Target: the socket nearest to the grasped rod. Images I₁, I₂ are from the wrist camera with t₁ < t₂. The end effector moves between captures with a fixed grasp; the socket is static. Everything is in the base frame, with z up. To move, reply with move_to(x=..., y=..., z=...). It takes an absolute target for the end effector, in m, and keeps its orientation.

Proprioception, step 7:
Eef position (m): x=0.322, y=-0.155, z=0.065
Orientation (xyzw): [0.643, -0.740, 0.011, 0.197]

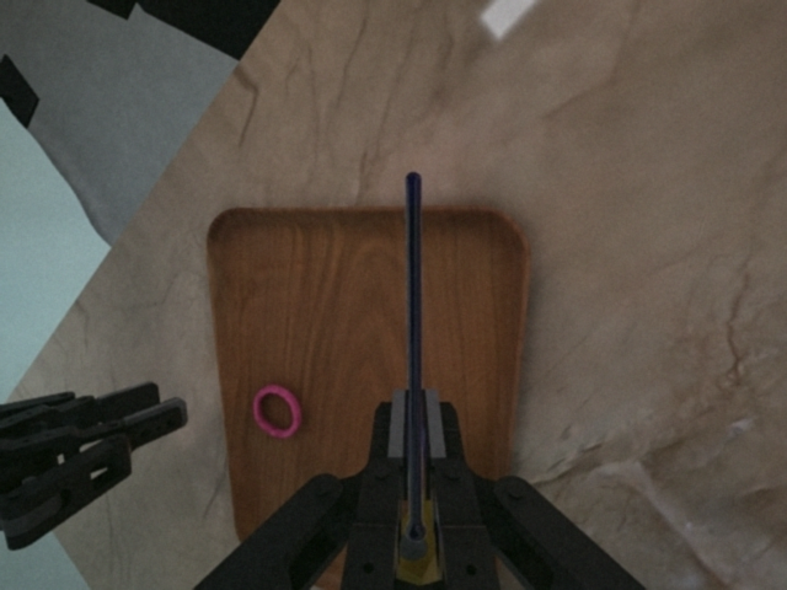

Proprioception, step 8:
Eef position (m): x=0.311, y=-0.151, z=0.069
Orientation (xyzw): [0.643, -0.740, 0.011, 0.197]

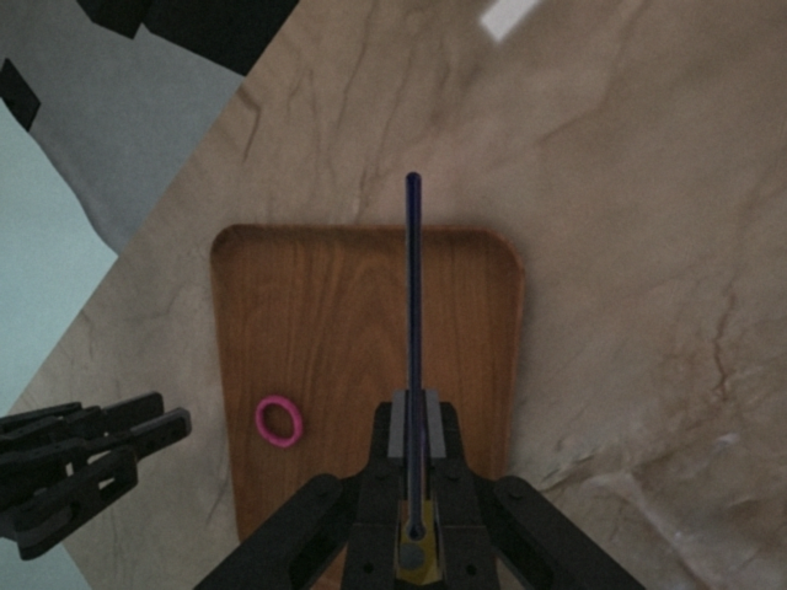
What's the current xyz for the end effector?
x=0.311, y=-0.151, z=0.069
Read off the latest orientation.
[0.643, -0.740, 0.011, 0.197]
